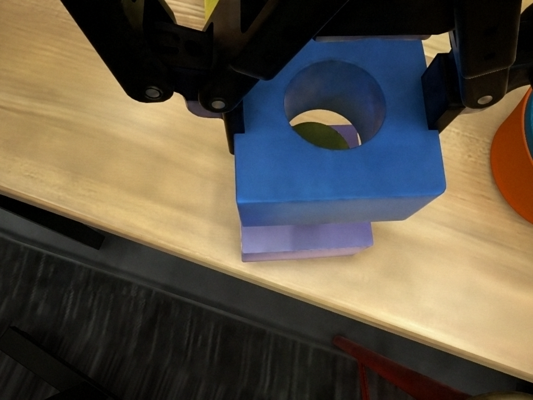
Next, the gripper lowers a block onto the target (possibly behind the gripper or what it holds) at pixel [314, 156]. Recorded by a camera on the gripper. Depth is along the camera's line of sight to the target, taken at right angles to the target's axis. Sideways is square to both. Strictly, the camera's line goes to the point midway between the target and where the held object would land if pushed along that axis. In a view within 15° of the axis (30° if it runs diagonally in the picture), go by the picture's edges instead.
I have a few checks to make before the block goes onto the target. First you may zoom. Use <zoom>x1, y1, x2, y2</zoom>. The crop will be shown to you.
<zoom>200, 10, 420, 230</zoom>
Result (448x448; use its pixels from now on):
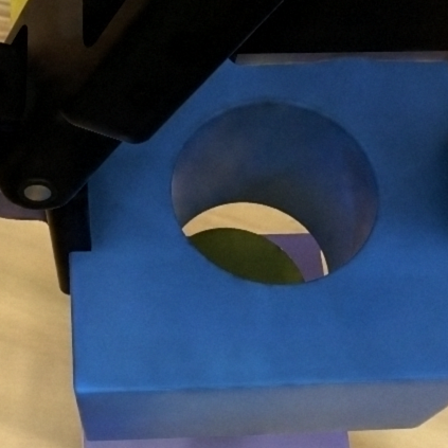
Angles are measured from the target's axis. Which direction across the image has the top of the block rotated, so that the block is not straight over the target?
Left
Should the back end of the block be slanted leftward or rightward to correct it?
It should be slanted rightward.
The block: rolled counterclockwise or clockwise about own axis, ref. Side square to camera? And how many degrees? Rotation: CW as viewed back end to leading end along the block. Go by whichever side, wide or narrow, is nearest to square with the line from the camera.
22° counterclockwise
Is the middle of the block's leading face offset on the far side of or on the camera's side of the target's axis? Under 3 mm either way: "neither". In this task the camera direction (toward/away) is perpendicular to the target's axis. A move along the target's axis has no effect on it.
neither
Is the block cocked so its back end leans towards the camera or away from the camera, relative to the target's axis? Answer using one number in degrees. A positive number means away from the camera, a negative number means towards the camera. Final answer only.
-2
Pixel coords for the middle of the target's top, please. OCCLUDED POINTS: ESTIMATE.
[234, 297]
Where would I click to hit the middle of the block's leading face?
[244, 275]
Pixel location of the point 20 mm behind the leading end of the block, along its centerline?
[258, 235]
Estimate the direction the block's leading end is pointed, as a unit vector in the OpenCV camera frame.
[-0.01, 0.28, 0.96]
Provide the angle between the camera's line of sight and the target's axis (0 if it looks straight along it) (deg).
26
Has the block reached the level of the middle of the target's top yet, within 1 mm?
no
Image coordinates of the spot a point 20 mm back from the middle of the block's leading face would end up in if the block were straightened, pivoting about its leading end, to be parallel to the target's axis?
[264, 235]
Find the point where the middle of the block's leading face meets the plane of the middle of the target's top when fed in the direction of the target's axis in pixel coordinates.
[236, 291]
